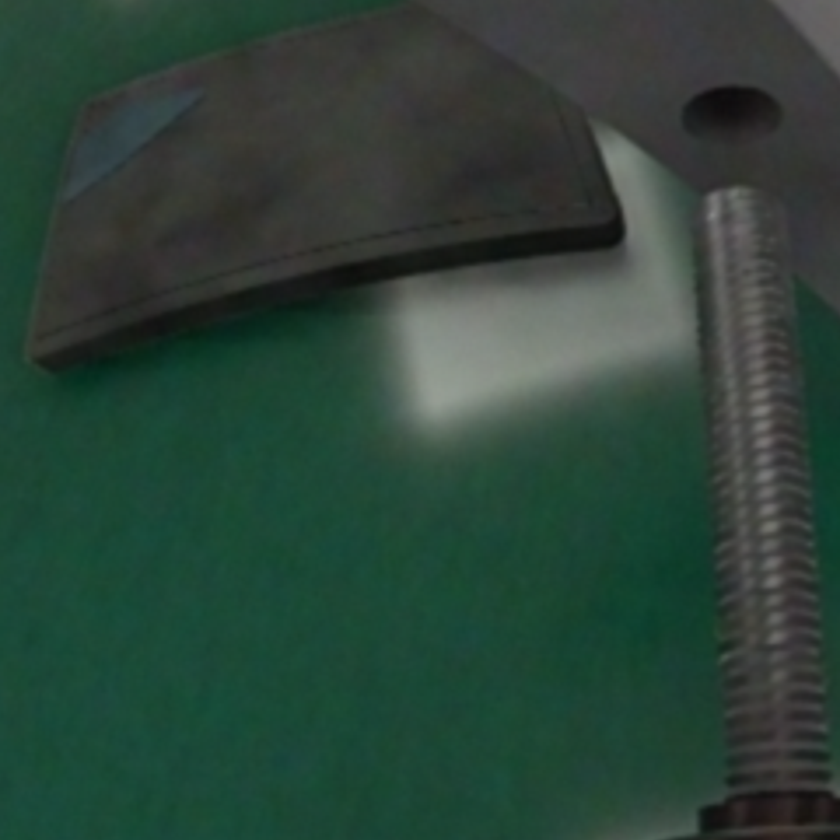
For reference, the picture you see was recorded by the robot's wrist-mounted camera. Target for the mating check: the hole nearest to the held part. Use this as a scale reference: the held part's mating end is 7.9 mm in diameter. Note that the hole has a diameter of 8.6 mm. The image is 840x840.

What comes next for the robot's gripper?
Tilt the held part's back end 3° further from the camera, pivoting on its leading end. Move the held part 3.3 mm nearer to the camera. Then push it straight in.
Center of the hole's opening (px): (732, 116)
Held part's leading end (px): (738, 215)
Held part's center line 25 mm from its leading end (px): (757, 457)
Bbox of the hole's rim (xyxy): [680, 85, 783, 145]
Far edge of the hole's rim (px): (734, 145)
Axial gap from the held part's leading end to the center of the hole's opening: 9.6 mm
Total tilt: 4°
